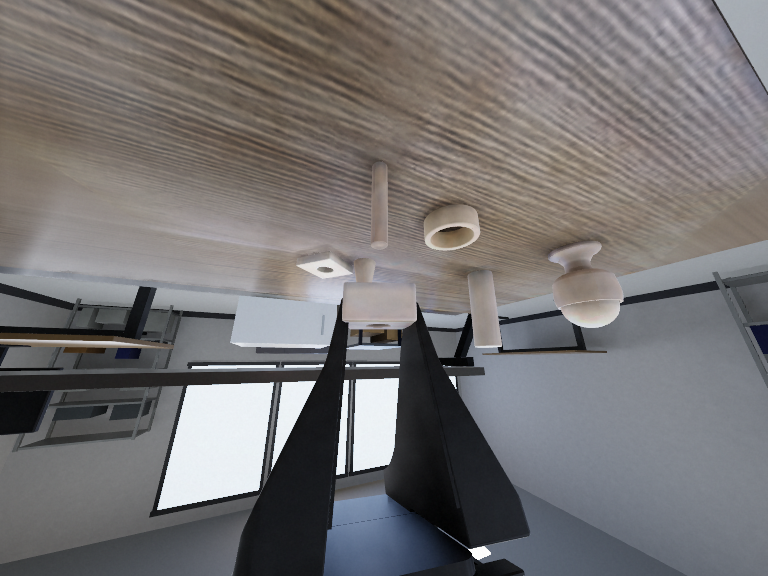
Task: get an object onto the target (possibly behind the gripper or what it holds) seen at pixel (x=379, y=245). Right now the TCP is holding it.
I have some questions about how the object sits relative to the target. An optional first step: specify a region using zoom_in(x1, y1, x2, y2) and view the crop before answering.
zoom_in(330, 230, 450, 350)
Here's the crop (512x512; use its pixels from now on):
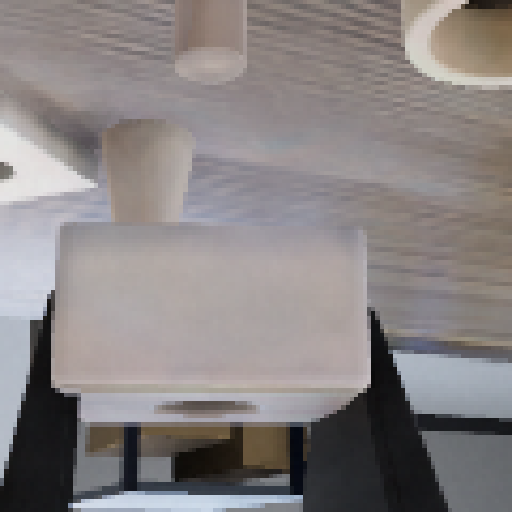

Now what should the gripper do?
It's lined up and straight, so guide it straight on.

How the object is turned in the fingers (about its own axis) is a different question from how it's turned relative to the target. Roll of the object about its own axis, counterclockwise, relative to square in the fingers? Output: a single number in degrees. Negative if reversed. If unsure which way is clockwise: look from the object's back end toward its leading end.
10

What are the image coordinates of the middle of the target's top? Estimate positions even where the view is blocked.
(210, 68)

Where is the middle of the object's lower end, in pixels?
(208, 263)

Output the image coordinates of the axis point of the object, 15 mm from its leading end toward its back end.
(208, 401)

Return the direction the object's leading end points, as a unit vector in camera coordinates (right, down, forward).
[-0.01, -0.96, 0.29]

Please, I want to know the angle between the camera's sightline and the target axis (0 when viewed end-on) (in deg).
62 degrees

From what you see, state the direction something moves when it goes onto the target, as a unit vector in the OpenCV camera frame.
[0.00, -0.95, 0.31]

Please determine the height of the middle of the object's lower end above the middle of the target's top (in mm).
24.3 mm

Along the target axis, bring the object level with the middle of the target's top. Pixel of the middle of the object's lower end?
(209, 66)

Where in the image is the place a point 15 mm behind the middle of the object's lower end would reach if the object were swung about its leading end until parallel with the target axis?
(207, 400)
